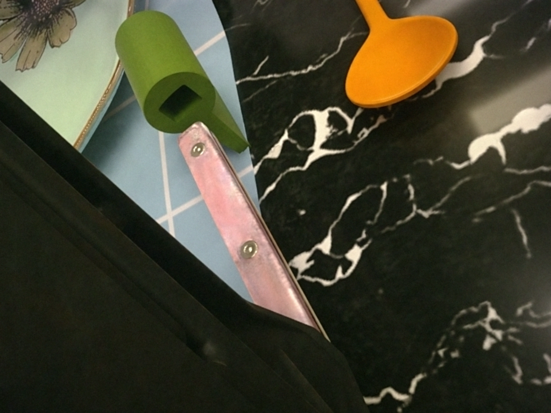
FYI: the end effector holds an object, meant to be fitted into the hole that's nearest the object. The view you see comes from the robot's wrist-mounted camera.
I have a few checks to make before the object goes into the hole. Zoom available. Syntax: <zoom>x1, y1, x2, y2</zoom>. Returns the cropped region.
<zoom>100, 50, 250, 200</zoom>
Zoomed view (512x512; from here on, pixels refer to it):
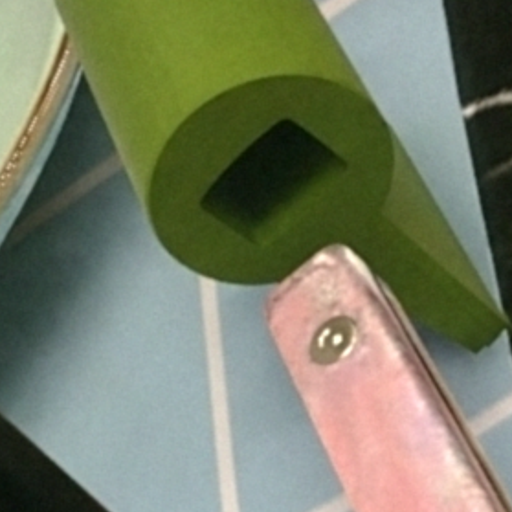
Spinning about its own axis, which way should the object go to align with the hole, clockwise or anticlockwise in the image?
It should go anticlockwise.
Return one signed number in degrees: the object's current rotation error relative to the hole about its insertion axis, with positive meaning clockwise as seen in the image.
6.2
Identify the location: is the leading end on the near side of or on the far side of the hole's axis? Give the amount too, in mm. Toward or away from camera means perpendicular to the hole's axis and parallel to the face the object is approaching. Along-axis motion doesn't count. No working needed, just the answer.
0 mm
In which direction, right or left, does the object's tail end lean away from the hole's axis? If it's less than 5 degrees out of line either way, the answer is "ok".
ok
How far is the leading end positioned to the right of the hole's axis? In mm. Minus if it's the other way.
-1
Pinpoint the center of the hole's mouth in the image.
[274, 184]
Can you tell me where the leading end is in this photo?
[319, 287]
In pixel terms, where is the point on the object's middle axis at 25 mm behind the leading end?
[402, 445]
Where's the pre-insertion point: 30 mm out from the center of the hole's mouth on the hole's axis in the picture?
[363, 358]
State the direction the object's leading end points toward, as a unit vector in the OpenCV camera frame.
[-0.40, -0.68, 0.61]
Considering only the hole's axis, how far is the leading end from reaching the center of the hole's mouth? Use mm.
18 mm
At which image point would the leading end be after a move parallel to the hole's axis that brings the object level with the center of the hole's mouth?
[268, 185]
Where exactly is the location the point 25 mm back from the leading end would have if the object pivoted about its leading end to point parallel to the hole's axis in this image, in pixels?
[401, 447]
